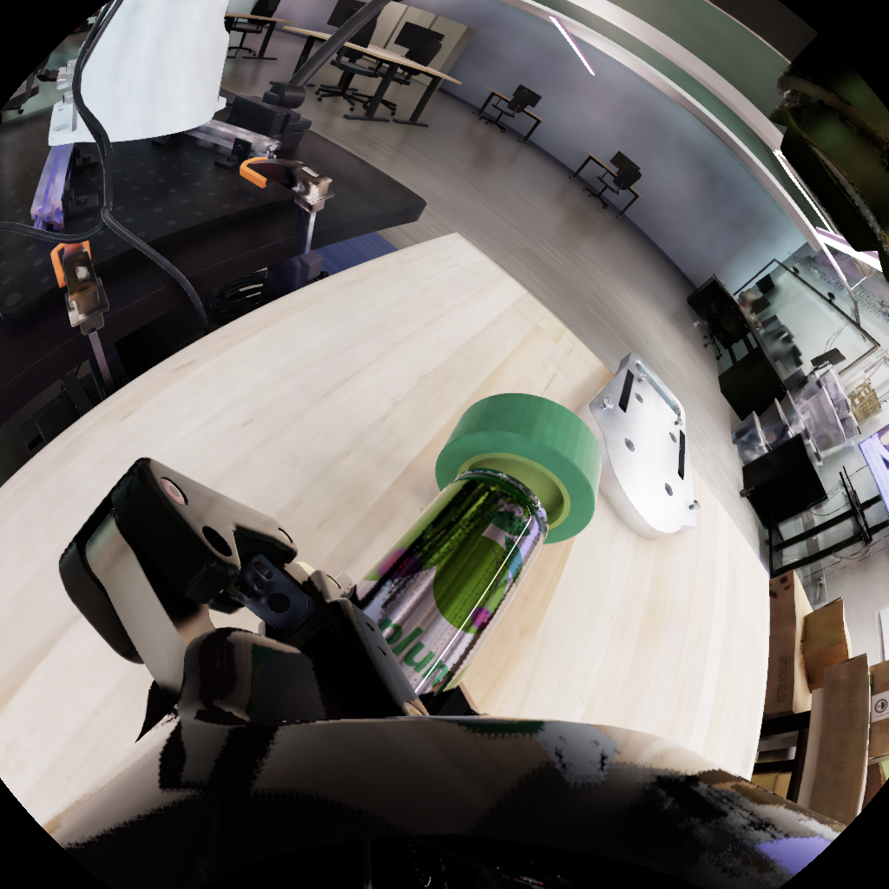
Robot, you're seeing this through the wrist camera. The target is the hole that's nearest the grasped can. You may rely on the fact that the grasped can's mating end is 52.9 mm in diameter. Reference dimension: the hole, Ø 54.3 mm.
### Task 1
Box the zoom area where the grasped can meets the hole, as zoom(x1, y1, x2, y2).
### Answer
zoom(240, 360, 680, 800)
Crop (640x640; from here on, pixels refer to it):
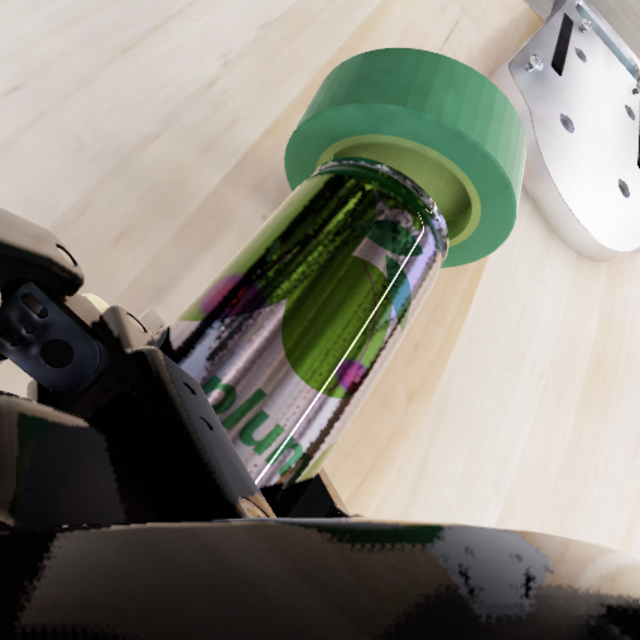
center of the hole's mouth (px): [395, 198]
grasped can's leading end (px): [375, 221]
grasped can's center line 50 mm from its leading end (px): [292, 335]
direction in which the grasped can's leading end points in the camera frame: [0.54, -0.52, 0.67]
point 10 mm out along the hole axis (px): [387, 220]
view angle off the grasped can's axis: 51°
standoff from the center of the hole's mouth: 15.2 mm

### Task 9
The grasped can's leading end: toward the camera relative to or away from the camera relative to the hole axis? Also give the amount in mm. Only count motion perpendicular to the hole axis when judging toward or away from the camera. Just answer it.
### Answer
toward, 4.9 mm

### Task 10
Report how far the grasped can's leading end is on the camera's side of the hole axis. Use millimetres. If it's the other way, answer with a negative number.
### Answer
4.9

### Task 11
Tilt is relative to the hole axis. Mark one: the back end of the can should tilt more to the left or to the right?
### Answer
right

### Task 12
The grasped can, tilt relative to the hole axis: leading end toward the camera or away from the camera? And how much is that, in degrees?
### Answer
away, 5°

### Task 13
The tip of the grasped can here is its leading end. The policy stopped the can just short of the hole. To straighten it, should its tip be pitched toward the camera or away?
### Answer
Its tip should be pitched toward the camera.
